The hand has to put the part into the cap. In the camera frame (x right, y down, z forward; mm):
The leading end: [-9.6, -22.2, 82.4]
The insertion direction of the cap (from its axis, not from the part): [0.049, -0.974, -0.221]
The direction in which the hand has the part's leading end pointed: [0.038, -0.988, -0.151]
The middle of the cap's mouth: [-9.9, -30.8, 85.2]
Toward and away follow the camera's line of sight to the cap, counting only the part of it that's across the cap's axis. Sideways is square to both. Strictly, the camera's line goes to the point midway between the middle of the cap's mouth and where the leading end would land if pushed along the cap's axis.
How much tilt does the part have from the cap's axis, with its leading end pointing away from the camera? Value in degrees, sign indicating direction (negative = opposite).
4.2

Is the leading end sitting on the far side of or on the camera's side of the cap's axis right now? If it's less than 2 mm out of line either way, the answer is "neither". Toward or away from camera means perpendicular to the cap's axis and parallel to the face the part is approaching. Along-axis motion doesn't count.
Camera's side

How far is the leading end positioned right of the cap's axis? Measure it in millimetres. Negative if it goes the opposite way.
0.1
